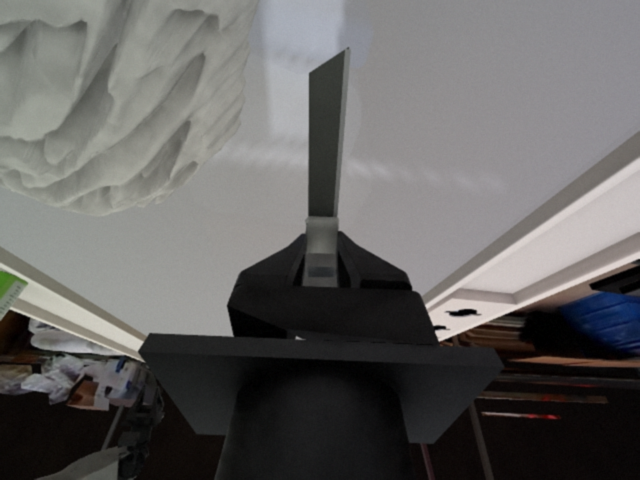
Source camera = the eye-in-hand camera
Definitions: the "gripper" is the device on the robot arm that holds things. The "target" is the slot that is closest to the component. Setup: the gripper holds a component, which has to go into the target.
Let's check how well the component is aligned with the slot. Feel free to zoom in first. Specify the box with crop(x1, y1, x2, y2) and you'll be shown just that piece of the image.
crop(220, 100, 430, 310)
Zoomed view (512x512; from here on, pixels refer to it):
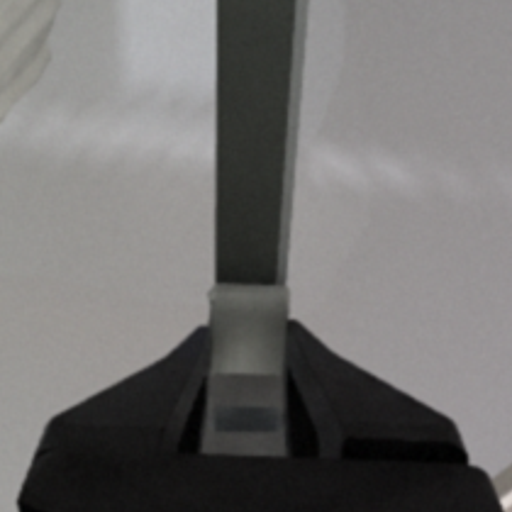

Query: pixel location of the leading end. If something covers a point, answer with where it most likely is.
[247, 372]

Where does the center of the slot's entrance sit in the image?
[245, 419]

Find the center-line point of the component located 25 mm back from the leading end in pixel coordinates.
[250, 297]

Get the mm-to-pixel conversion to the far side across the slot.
2.7

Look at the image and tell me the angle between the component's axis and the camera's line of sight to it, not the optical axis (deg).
52

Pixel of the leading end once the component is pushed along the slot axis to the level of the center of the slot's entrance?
[244, 420]

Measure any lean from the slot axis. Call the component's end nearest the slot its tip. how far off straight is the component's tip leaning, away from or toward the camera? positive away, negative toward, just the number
-20°

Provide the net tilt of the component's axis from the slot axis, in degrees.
20
